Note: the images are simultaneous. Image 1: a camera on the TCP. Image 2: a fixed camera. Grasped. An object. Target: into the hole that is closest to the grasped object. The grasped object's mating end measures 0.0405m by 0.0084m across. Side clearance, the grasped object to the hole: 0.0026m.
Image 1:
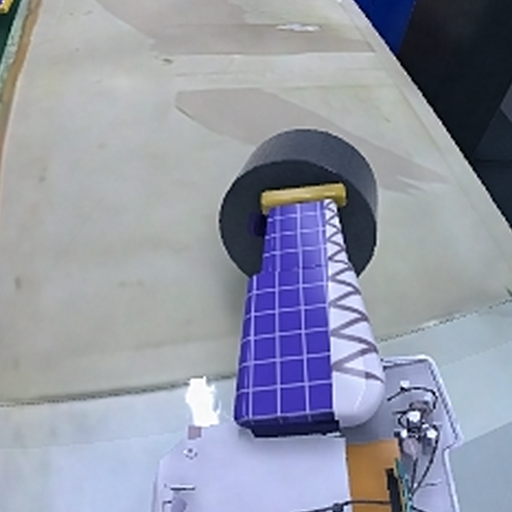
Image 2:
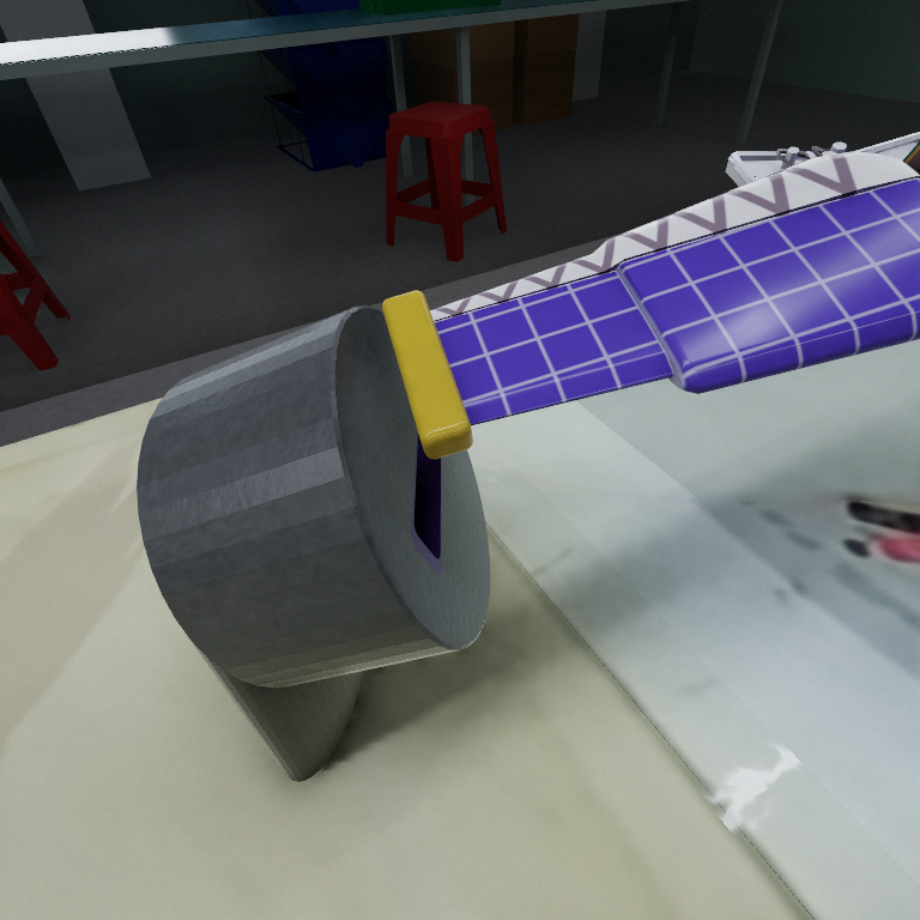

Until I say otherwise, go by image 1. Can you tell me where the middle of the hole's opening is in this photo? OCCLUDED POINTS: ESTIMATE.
(296, 233)

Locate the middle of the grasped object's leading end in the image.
(303, 192)

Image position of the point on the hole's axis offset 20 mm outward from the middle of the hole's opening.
(289, 254)

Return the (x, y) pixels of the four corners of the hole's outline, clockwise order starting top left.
(255, 213), (340, 232), (335, 253), (252, 234)

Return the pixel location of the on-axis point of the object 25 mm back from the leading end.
(305, 228)

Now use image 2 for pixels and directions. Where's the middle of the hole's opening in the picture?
(429, 471)

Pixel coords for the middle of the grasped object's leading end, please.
(402, 376)

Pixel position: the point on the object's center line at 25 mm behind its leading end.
(515, 342)

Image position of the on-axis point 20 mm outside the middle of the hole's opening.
(505, 447)

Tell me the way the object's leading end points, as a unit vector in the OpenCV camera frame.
[-0.95, 0.30, -0.03]

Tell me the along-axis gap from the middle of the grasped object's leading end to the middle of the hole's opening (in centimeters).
0.74

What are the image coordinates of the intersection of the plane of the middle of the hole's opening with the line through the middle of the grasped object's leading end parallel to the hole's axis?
(371, 387)

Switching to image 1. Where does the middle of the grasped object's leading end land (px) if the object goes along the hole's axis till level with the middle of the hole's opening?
(305, 186)

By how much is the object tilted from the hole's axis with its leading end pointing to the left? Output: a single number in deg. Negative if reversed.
+13.7

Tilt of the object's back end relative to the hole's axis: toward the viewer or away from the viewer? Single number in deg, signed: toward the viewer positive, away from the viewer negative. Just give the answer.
-11.1

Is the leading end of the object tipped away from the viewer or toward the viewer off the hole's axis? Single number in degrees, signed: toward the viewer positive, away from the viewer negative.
+11.1

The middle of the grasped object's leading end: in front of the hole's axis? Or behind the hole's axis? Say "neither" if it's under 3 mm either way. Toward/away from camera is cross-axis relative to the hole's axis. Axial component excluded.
In front

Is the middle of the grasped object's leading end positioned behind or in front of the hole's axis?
In front

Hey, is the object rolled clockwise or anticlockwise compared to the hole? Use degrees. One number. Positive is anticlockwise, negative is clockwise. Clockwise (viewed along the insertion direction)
+15.5

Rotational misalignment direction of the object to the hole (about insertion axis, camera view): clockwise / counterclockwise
counterclockwise
